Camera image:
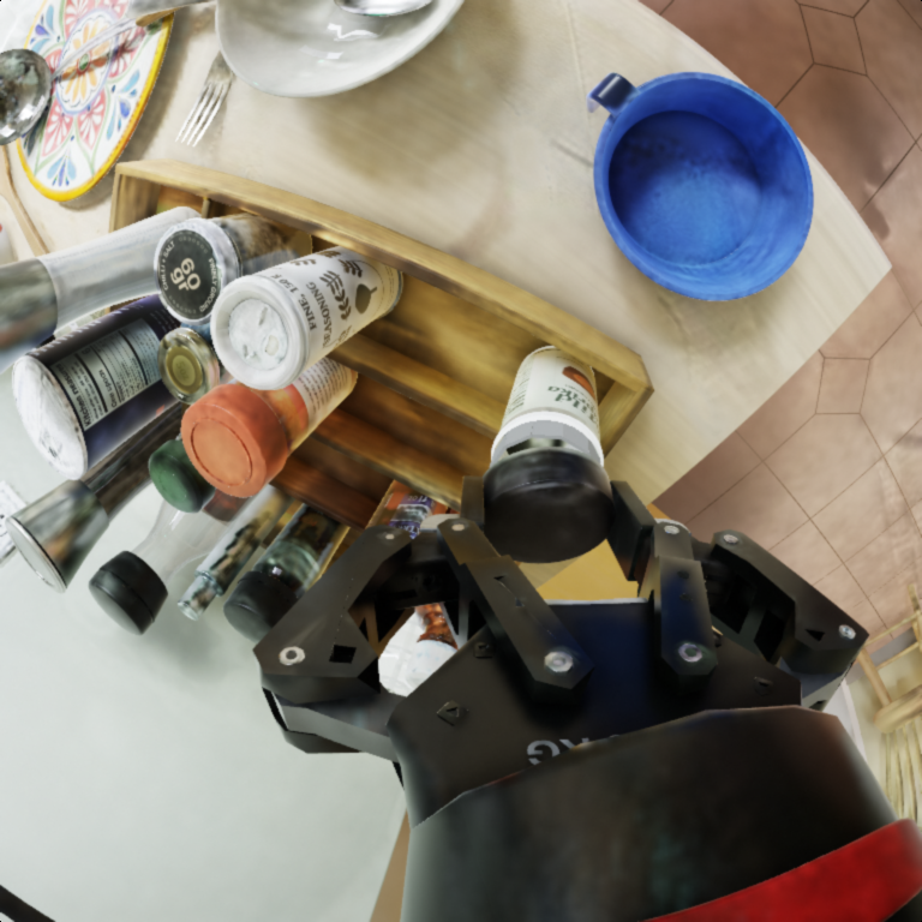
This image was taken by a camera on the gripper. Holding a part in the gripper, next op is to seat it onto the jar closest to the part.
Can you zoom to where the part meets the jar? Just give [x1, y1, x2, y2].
[440, 380, 670, 610]
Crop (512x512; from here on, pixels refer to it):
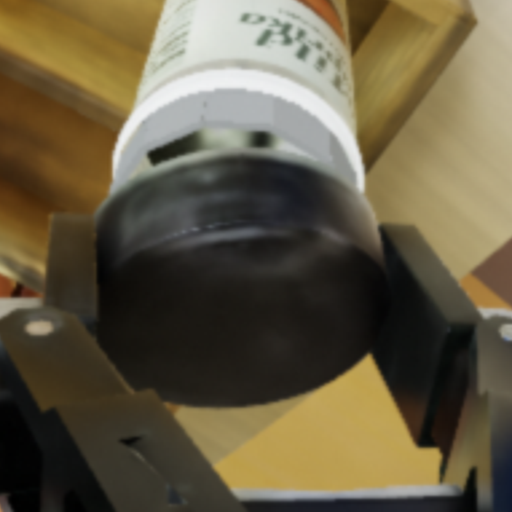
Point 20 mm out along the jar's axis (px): (222, 302)
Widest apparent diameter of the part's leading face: 298 px
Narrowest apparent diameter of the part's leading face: 192 px
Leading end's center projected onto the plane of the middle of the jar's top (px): (233, 228)
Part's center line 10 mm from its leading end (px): (235, 300)
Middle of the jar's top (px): (231, 230)
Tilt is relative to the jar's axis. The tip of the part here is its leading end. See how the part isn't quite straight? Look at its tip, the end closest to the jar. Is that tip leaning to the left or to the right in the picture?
Left
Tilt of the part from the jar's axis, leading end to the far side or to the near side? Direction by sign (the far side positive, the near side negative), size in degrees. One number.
-12
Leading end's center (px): (230, 254)
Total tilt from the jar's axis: 16°
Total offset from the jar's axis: 0.5 mm
